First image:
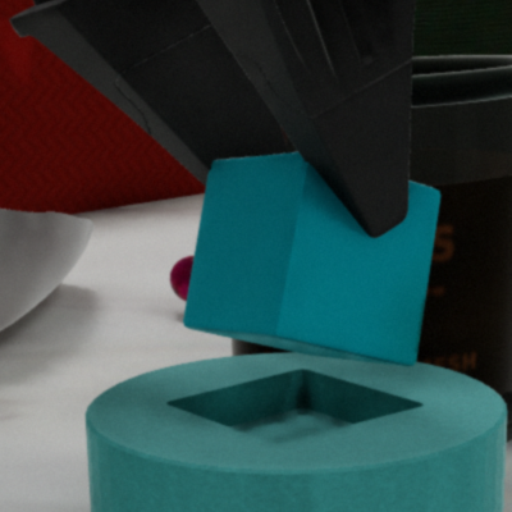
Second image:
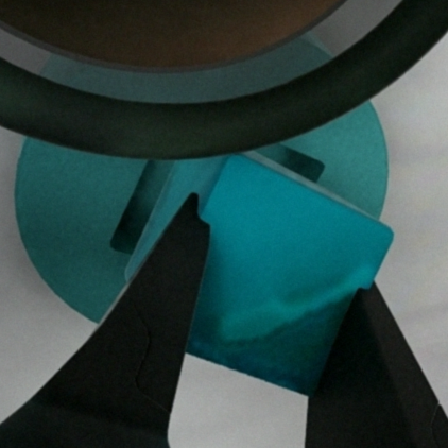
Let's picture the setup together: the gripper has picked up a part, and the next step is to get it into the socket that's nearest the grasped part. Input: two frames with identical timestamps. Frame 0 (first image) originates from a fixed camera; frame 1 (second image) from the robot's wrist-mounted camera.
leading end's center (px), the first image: [293, 347]
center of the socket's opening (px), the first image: [289, 403]
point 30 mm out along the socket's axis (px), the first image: [288, 274]
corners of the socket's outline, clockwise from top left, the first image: [160, 401], [303, 368], [427, 404], [274, 444]
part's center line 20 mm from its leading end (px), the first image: [310, 259]
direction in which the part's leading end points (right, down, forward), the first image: [-0.19, 0.98, 0.05]
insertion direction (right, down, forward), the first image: [0.07, 0.95, 0.30]
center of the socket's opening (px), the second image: [216, 204]
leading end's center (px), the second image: [229, 230]
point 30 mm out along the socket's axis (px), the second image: [239, 273]
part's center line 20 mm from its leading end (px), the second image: [252, 249]
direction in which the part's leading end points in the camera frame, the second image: [-0.37, -0.17, 0.91]
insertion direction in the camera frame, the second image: [-0.30, -0.51, 0.81]
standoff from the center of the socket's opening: 0.0133 m
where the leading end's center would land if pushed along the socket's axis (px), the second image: [220, 202]
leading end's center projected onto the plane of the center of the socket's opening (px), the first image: [294, 403]

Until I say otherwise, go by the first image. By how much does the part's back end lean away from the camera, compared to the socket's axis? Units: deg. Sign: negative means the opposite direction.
17

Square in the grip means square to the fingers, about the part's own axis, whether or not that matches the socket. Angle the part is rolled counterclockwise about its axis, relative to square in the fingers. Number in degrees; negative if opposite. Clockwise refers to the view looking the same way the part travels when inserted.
-2

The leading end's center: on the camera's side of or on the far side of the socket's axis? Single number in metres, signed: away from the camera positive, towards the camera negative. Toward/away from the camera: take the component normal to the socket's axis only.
-0.0001

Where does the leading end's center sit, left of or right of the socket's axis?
right

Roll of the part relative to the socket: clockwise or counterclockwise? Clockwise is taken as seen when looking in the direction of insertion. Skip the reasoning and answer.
clockwise

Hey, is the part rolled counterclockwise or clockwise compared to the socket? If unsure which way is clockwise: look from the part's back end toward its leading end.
clockwise

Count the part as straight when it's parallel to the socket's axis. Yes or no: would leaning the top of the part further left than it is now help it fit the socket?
yes

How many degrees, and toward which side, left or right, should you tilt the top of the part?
12 degrees, left
